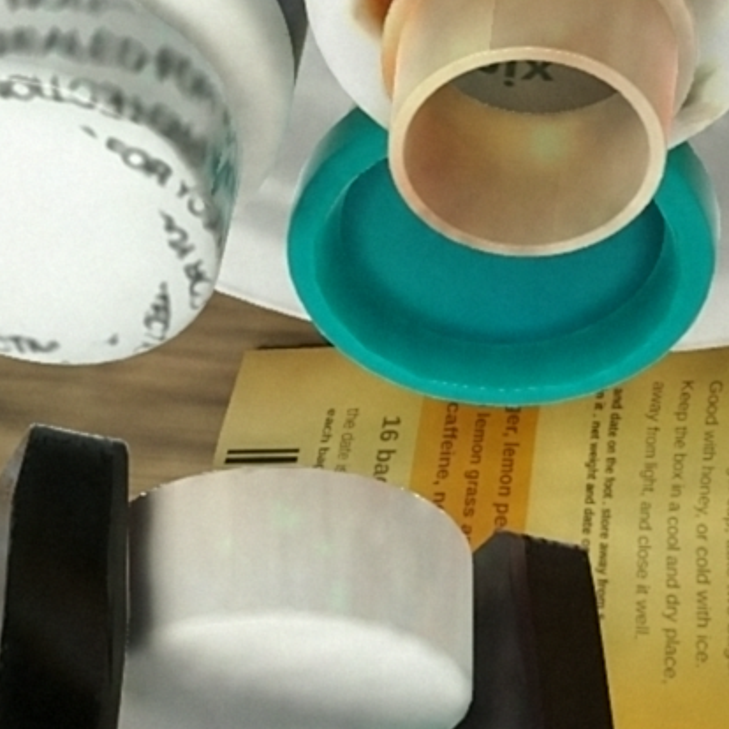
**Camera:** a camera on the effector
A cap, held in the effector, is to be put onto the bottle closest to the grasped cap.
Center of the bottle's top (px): (523, 160)
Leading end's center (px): (279, 562)
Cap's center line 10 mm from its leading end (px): (278, 689)
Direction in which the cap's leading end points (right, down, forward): [0.04, -0.89, 0.46]
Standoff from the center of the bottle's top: 35.7 mm
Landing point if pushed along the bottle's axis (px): (352, 210)
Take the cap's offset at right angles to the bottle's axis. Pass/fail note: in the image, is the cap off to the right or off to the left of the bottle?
Off to the left
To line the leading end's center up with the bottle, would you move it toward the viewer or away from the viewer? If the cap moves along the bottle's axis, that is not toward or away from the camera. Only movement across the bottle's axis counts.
Toward
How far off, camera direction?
7.9 mm too far from the camera.
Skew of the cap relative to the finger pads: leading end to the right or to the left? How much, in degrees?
1° right
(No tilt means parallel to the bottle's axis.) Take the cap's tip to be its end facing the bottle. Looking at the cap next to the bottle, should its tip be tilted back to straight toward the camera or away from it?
Its tip should be tilted back away from the camera.
